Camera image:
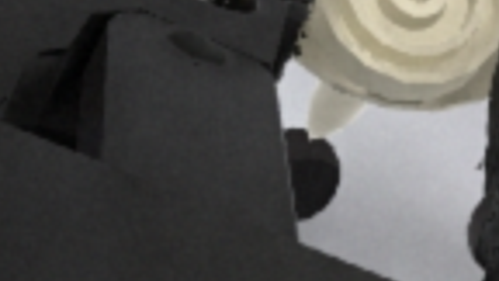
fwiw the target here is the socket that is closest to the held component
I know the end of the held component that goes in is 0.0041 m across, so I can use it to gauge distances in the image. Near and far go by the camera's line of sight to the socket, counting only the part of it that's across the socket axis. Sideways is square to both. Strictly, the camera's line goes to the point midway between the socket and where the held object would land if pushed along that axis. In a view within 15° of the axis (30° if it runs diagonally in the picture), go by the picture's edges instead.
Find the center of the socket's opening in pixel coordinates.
[292, 174]
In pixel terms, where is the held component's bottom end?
[309, 139]
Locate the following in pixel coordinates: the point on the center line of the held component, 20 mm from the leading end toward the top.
[360, 66]
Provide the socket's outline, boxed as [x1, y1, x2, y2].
[244, 128, 340, 223]
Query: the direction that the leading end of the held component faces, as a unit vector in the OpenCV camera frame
[-0.32, 0.46, 0.83]
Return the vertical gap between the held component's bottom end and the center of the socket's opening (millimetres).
12
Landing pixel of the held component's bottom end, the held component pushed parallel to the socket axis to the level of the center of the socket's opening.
[323, 171]
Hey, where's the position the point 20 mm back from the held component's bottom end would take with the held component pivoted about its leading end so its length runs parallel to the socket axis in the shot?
[281, 74]
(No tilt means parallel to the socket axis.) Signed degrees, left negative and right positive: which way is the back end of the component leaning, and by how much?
+20°
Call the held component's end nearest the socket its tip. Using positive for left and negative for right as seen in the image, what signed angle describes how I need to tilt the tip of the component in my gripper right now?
-20°
